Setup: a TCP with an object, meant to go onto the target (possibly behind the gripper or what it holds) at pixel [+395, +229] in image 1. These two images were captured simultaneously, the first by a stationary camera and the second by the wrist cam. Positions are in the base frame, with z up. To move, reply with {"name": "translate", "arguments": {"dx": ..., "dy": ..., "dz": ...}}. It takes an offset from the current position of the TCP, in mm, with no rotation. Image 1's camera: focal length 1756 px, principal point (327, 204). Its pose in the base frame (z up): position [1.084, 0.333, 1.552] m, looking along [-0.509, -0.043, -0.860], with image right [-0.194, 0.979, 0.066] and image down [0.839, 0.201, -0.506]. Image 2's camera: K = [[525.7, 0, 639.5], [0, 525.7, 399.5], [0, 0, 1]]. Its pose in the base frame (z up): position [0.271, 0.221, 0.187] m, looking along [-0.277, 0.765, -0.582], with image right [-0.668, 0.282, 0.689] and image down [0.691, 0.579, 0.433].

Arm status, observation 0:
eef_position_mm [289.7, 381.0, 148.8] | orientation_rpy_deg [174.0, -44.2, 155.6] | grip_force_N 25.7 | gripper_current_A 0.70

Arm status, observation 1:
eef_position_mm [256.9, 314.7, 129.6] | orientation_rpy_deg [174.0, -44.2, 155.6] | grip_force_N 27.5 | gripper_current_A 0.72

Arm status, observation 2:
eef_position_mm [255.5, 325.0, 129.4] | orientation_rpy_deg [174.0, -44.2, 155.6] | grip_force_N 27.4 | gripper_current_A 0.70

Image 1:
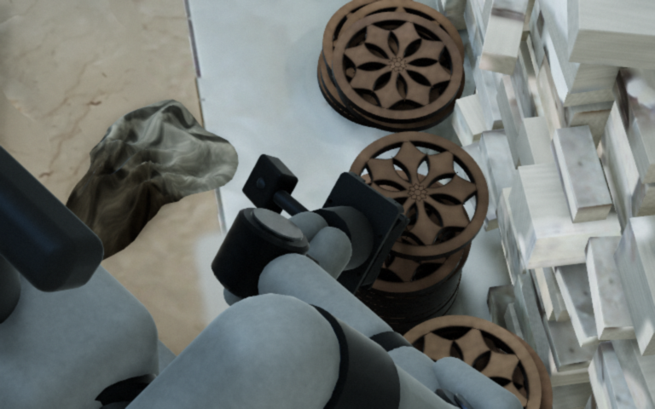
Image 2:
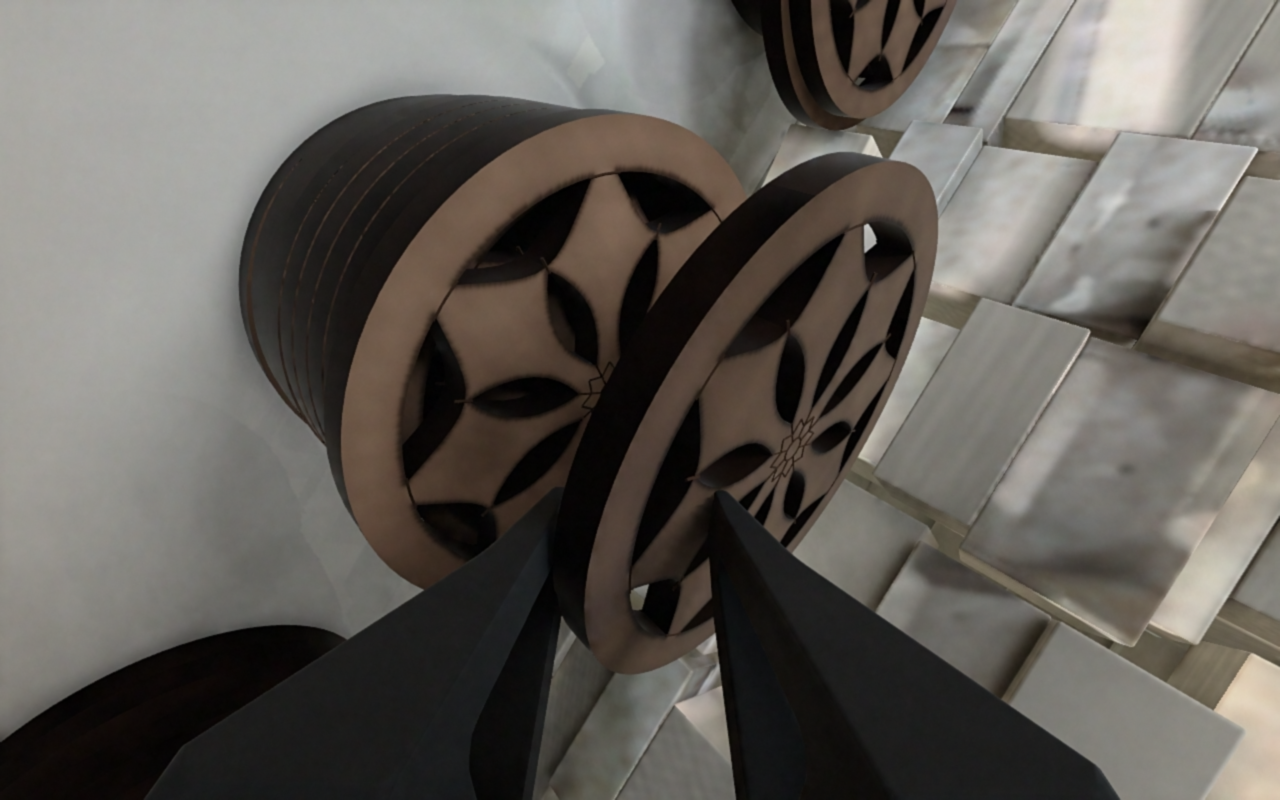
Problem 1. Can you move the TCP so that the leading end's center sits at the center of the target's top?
{"name": "translate", "arguments": {"dx": 18.4, "dy": -12.9, "dz": -35.7}}

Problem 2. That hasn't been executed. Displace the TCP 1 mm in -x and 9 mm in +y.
{"name": "translate", "arguments": {"dx": -1.0, "dy": 9.0, "dz": 0.0}}

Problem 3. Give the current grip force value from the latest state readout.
27.4 N
